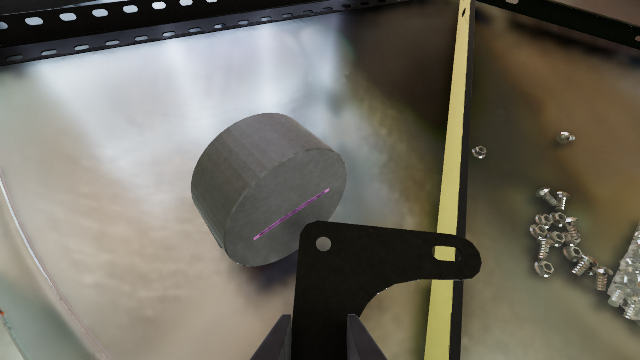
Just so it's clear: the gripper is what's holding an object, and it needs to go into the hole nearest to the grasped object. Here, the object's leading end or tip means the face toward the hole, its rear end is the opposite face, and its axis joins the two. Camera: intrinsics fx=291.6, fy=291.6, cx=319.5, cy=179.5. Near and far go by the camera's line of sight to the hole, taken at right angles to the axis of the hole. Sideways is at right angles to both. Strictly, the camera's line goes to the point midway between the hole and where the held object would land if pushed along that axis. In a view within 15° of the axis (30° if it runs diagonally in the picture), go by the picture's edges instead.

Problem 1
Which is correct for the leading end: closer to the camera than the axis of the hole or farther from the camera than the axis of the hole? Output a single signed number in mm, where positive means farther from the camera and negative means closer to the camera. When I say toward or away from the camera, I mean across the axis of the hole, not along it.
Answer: -0.5
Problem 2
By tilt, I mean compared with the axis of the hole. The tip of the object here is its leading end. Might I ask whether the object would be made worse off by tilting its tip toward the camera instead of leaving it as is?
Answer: Yes
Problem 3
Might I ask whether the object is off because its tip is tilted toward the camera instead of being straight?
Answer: Yes
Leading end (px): (306, 224)
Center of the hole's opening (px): (293, 212)
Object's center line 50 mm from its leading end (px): (392, 321)
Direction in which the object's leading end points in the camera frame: [-0.65, -0.64, 0.40]
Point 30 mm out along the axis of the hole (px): (337, 259)
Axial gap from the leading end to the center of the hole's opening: 9.3 mm
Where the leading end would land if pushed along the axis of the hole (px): (293, 211)
